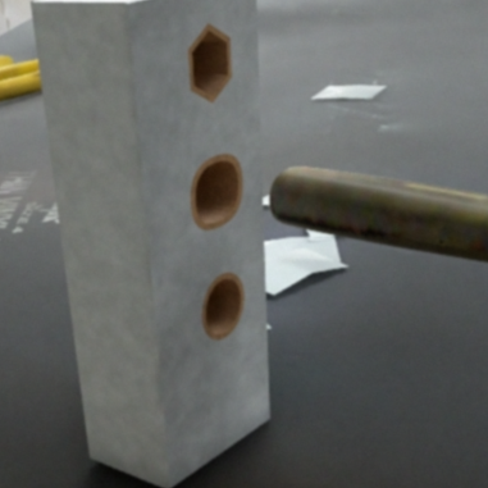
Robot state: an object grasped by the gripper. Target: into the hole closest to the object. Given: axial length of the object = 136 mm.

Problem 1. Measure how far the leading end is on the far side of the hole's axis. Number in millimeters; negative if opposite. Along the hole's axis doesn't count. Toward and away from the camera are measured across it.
5.7
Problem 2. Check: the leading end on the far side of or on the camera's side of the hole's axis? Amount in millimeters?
Far side, 5.7 mm
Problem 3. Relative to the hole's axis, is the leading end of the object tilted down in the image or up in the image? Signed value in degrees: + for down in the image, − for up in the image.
-1
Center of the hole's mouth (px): (217, 192)
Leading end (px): (280, 193)
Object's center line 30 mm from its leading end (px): (419, 217)
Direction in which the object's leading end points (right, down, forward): [-0.74, -0.27, 0.62]
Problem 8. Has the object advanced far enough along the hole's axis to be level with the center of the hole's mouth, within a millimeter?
No
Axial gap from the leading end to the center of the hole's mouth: 11.2 mm
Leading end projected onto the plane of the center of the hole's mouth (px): (235, 186)
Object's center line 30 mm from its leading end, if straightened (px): (419, 214)
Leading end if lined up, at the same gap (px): (263, 199)
